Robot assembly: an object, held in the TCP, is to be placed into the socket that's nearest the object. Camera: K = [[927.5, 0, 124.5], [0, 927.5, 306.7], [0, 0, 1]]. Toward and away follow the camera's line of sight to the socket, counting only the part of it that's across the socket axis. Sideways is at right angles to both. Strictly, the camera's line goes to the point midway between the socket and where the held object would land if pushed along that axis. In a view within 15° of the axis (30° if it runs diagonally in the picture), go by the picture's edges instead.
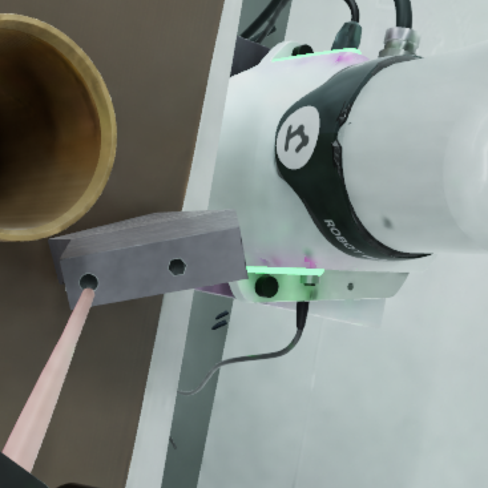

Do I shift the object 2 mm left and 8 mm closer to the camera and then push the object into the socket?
Not yet. That move goes the wrong way. Shift the object 2 mm left and 8 mm farther from the camera. Then guide it straight in.
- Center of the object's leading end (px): (88, 293)
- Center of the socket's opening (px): (88, 282)
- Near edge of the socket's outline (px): (92, 274)
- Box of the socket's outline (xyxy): [79, 273, 98, 291]
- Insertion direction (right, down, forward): [0.07, -0.28, 0.96]
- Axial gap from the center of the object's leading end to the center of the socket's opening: 42 mm
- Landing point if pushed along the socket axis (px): (99, 268)
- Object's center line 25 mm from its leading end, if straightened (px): (81, 310)
